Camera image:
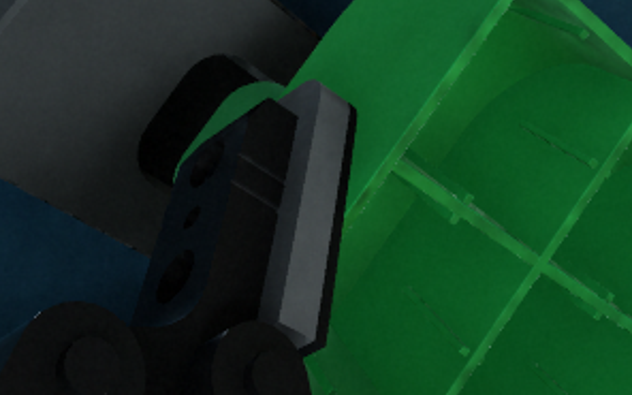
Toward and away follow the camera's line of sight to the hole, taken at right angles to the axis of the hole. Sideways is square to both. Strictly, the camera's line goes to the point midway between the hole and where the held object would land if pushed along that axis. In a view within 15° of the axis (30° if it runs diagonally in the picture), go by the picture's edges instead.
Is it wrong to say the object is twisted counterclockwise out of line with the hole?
No

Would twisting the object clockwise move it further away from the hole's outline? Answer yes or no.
No

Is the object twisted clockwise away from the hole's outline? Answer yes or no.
No

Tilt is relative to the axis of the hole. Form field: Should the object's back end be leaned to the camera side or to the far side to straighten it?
The back end should be leaned 7° to the far side.

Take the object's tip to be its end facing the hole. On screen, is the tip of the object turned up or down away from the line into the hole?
up
